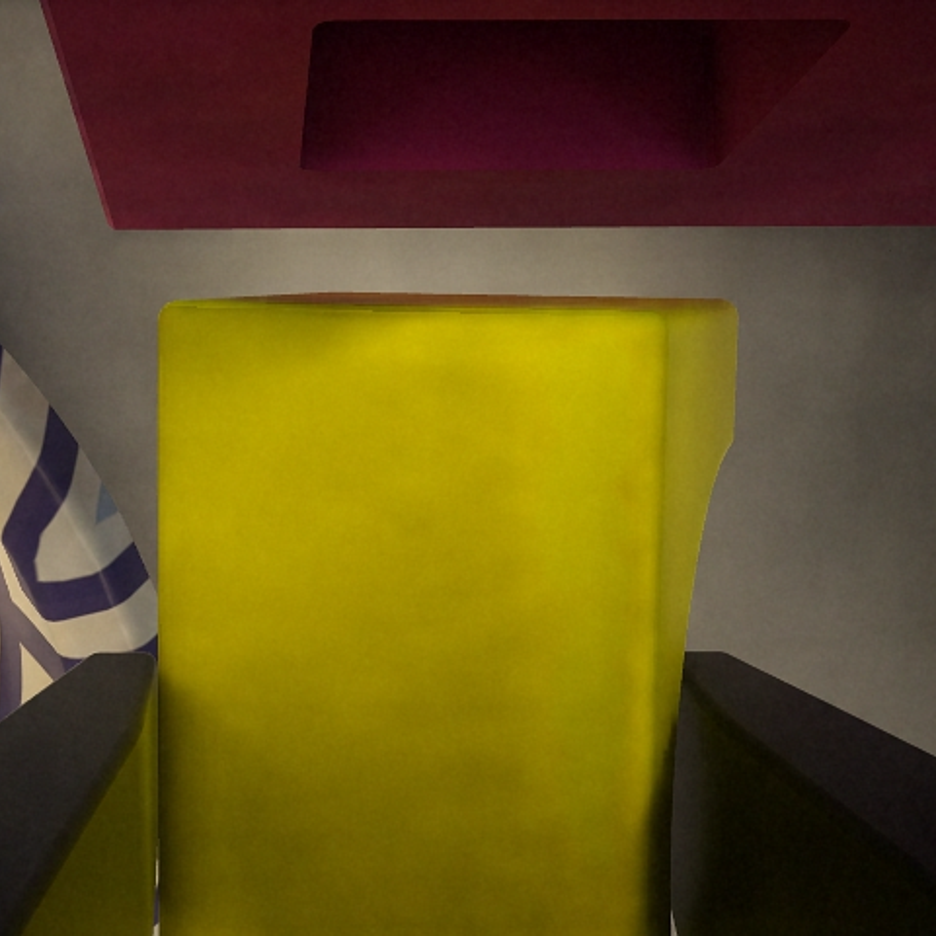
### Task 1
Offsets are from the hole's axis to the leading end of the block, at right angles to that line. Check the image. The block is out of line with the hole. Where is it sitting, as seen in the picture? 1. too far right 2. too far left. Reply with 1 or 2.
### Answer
2
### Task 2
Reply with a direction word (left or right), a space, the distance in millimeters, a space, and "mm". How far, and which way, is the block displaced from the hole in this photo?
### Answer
left 5.1 mm
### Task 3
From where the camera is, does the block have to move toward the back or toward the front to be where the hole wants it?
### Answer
back
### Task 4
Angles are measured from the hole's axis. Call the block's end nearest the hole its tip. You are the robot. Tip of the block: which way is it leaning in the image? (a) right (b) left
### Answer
a
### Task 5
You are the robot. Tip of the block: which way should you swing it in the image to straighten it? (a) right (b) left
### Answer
b
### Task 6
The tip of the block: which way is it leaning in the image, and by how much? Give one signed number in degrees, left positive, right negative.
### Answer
-3°
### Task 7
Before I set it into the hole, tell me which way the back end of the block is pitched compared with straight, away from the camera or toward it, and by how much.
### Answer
Away from the camera by 14°
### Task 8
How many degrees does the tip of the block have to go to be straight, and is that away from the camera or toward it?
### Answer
14°, away from the camera
